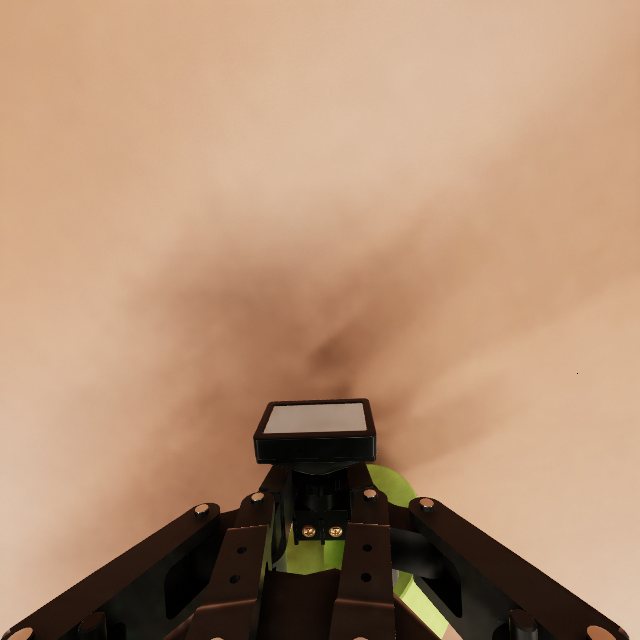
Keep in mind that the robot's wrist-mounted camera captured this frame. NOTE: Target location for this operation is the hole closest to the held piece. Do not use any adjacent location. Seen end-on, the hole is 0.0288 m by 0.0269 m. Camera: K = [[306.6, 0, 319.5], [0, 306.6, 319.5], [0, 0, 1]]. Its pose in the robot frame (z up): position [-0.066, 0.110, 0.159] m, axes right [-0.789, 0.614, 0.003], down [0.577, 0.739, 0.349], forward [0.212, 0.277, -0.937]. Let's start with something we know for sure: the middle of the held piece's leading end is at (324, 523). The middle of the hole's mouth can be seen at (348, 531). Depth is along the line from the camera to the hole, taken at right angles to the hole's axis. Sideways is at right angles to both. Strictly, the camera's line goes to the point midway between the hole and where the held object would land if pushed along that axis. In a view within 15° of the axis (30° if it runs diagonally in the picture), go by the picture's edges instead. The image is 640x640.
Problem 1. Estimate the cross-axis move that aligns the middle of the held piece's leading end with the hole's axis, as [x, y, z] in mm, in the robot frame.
[-8.7, 1.2, 1.0]

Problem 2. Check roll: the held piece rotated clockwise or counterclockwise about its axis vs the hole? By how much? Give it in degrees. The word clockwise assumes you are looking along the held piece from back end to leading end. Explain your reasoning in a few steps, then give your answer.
Across its leading end, its midline runs from (297, 524) to (350, 523)
Matched to the hole, that would run from (297, 524) to (350, 523)
So it's rolled about 0°
Answer: 0°

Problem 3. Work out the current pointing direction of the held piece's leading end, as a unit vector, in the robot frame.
[0.56, 0.82, 0.14]

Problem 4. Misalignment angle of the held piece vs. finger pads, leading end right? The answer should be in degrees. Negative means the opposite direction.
0

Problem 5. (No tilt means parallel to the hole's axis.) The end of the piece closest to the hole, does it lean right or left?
It leans left.

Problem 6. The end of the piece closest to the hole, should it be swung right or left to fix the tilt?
It should be swung right.

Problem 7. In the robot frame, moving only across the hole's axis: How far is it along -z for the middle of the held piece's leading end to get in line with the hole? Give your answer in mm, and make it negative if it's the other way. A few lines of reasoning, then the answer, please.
Move right ≈ 6.8 mm, along [-0.84, 0.12, -0.54]
Move to the far side ≈ -5.6 mm, along [0.53, -0.07, -0.84]
z: 6.8 × -0.54 + -5.6 × -0.84 = 1.0 mm
Answer: -1.0

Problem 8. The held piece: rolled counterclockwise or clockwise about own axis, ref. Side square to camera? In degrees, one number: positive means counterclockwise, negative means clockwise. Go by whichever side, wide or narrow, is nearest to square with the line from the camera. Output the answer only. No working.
-6

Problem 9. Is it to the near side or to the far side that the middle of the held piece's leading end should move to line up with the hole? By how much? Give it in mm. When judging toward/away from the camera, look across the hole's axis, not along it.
5.6 mm to the near side

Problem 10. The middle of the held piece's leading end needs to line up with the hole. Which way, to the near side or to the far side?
near side

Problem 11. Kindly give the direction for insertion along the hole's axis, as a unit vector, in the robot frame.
[0.14, 0.99, 0.00]

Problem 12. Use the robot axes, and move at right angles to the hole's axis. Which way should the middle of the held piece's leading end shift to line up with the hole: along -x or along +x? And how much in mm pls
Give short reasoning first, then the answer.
Move right ≈ 6.8 mm, along [-0.84, 0.12, -0.54]
Move to the far side ≈ -5.6 mm, along [0.53, -0.07, -0.84]
x: 6.8 × -0.84 + -5.6 × 0.53 = -8.7 mm
Answer: 8.7 mm -x
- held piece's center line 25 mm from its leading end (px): (320, 480)
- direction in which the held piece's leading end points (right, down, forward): [0.06, 0.98, 0.21]
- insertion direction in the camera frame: [0.50, 0.81, 0.30]
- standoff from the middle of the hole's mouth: 9.5 mm
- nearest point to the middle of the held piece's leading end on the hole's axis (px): (339, 519)
